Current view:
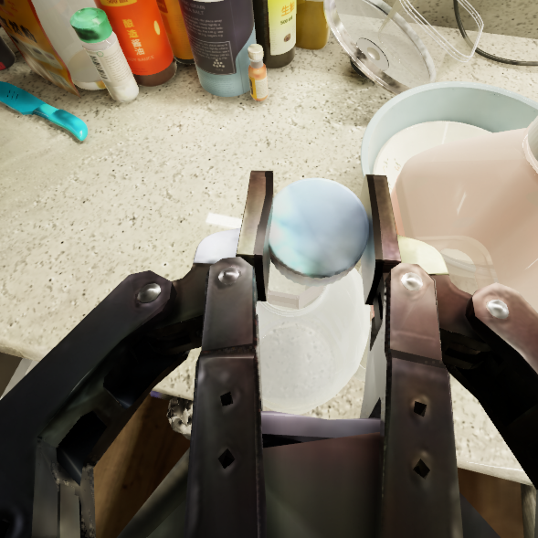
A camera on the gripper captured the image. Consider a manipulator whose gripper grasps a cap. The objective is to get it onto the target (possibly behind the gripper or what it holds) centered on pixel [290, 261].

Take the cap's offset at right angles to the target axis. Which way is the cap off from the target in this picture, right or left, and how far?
Right, 7.5 mm
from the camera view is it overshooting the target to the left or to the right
to the right
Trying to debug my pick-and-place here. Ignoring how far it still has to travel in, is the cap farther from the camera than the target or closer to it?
Farther
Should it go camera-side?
Yes.
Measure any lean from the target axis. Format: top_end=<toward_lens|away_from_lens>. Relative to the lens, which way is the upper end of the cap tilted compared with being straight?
top_end=toward_lens
